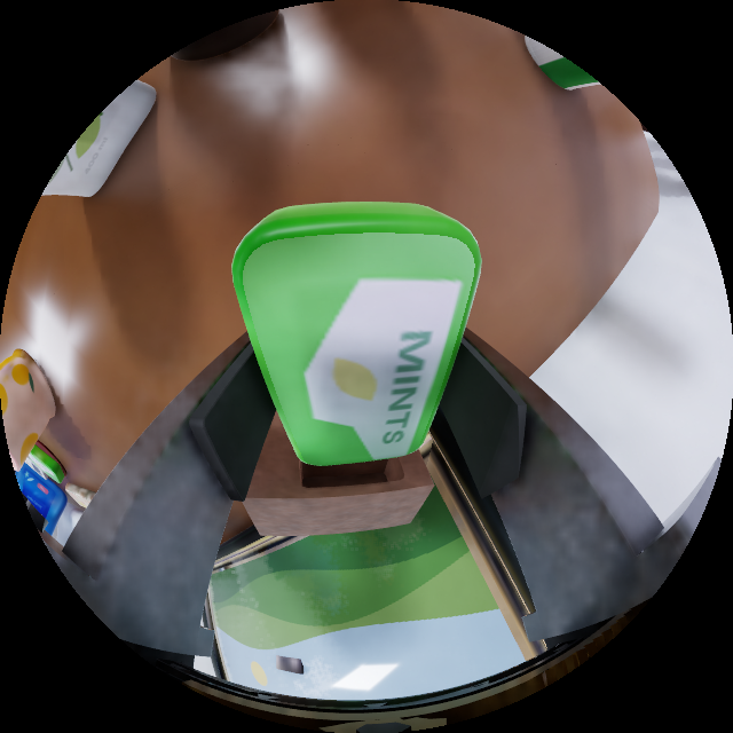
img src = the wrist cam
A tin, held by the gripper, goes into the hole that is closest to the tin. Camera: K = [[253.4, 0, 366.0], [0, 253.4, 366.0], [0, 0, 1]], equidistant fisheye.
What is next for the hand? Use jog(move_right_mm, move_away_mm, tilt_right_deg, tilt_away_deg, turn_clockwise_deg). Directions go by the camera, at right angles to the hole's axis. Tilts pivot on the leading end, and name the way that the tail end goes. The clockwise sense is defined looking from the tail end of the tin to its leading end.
jog(-1.5, 4.6, 5, 14, -2)

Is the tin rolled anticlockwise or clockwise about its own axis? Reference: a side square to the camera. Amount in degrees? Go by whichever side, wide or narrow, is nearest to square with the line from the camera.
Anticlockwise, 6.6°

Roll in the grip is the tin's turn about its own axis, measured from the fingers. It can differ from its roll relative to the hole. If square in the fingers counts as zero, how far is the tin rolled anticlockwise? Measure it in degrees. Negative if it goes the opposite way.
+5.6
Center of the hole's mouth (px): (351, 465)
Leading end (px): (358, 441)
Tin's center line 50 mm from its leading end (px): (357, 351)
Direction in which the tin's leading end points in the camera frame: [-0.02, 0.72, 0.70]
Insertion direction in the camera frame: [-0.13, 0.85, 0.51]
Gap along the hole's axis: 24 mm
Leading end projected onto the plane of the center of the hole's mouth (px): (353, 473)
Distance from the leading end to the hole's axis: 5 mm
